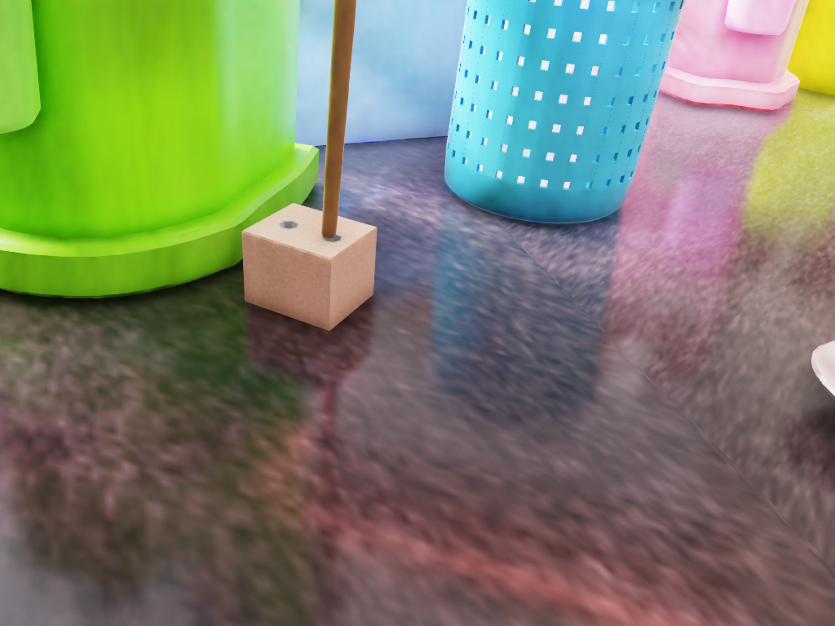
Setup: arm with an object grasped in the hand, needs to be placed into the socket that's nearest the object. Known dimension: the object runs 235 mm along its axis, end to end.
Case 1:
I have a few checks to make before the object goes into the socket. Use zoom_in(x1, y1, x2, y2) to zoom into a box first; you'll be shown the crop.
zoom_in(280, 140, 400, 260)
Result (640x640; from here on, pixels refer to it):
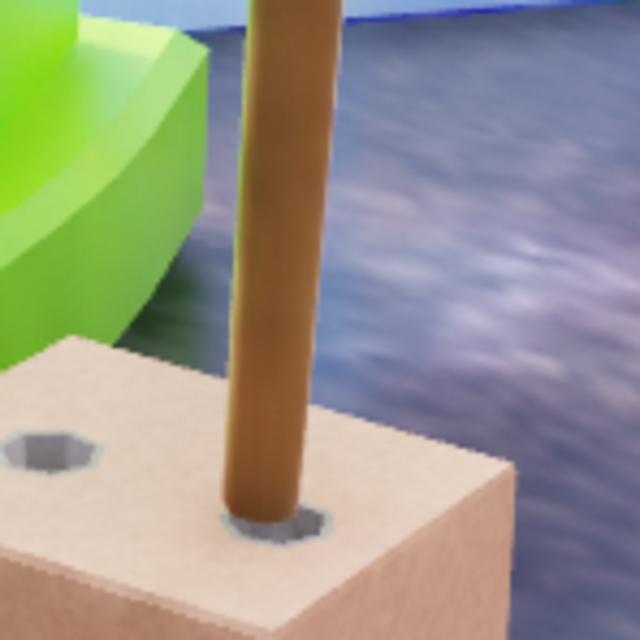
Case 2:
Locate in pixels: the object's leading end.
(261, 505)
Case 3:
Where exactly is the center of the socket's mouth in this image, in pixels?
(277, 521)
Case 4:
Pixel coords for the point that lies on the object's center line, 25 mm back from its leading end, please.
(292, 83)
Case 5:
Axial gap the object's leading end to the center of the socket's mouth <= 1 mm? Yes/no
yes
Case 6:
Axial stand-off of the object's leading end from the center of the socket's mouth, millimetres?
0.4 mm
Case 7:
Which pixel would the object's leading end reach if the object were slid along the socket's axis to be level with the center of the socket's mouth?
(261, 511)
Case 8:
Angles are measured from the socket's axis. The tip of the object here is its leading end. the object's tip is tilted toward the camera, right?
no
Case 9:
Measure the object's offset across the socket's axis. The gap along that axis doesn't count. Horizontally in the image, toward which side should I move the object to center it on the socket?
The right.
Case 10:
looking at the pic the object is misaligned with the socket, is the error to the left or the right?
to the left
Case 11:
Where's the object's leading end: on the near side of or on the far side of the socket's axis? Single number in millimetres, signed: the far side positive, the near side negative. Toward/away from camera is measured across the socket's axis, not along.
1.3
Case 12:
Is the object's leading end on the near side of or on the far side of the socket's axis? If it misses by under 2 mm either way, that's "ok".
ok
